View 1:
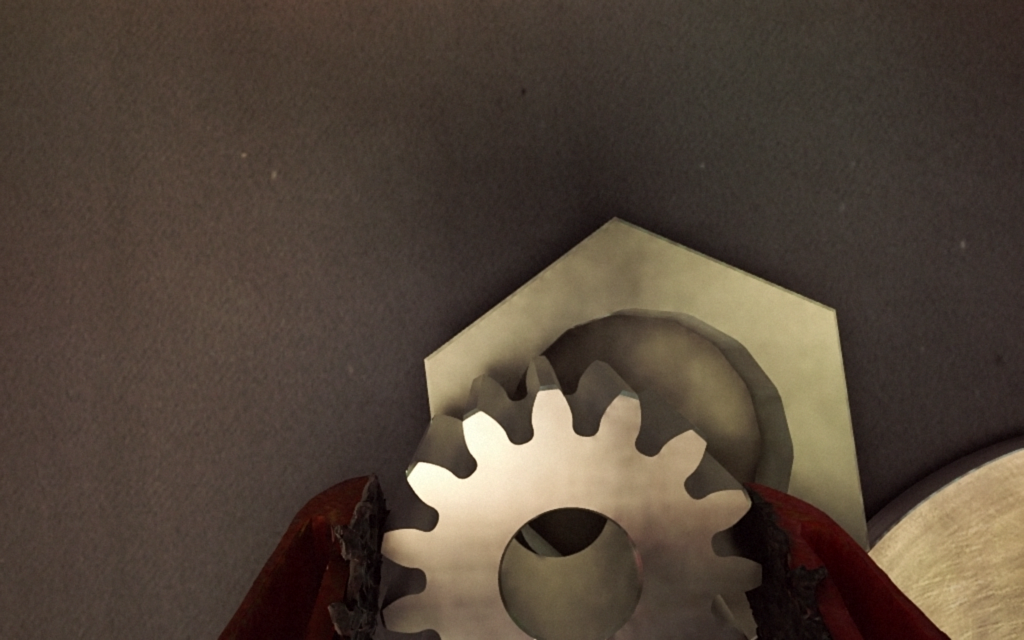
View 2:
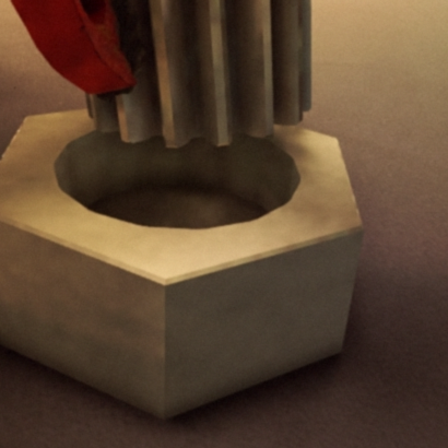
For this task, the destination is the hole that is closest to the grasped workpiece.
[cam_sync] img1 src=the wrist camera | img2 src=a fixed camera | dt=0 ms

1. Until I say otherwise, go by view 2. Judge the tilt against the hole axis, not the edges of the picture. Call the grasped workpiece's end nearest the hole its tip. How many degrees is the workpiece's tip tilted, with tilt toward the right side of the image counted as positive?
6°
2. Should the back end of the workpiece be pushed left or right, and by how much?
Right, 6°
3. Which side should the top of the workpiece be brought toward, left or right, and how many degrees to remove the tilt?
Right, 6°
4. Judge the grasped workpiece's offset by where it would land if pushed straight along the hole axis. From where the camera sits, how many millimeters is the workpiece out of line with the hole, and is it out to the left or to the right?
3.7 mm, to the right
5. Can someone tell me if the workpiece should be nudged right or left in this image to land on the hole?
It should be nudged left.
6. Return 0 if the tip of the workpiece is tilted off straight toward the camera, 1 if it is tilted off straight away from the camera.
0
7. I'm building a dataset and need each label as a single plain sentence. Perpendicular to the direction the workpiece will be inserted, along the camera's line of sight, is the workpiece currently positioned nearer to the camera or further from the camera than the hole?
It is positioned further from the camera.
